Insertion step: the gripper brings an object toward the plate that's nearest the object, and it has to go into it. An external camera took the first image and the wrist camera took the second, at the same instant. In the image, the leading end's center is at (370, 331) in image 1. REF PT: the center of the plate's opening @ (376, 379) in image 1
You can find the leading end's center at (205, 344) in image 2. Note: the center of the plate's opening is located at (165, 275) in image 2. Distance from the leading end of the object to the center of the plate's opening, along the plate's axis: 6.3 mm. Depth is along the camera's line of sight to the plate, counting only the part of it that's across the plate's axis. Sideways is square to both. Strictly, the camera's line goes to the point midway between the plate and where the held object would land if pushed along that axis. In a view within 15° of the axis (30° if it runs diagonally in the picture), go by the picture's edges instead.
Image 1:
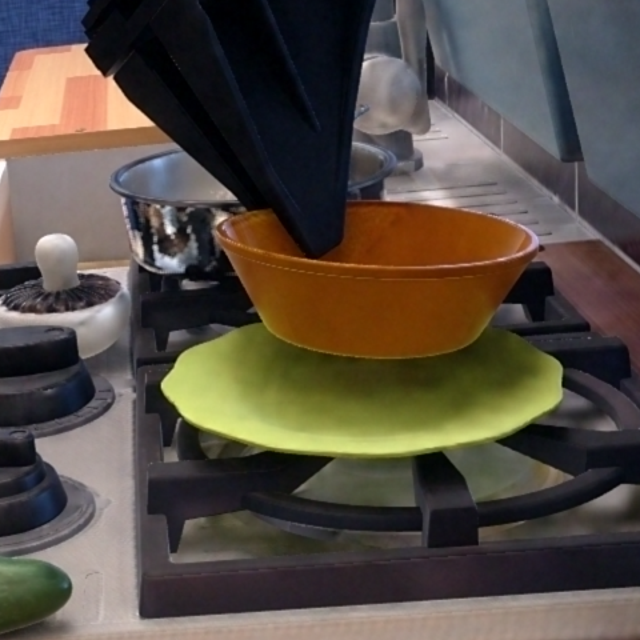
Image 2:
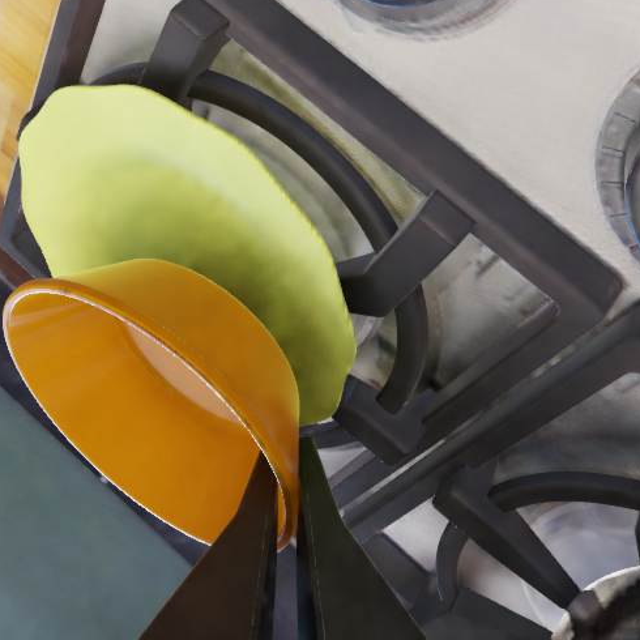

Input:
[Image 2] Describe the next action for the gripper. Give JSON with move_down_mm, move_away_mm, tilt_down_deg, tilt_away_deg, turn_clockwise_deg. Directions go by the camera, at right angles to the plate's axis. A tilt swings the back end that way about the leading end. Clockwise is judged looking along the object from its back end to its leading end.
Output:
{"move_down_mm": -18.2, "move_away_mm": 0.6, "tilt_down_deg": -4, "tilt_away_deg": -6, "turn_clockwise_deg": 0}
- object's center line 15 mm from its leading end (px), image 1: (372, 274)
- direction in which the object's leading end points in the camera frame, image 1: [0.00, 0.98, 0.19]
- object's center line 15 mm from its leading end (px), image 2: (167, 389)
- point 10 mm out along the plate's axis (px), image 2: (140, 299)
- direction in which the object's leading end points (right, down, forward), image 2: [0.58, -0.61, 0.54]
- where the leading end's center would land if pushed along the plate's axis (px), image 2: (220, 328)
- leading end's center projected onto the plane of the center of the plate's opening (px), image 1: (371, 354)
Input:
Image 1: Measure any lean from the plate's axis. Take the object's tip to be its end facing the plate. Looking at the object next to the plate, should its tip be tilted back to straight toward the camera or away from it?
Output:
Its tip should be tilted back away from the camera.
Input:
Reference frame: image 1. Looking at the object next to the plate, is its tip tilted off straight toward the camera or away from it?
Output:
Its tip is tilted off toward the camera.
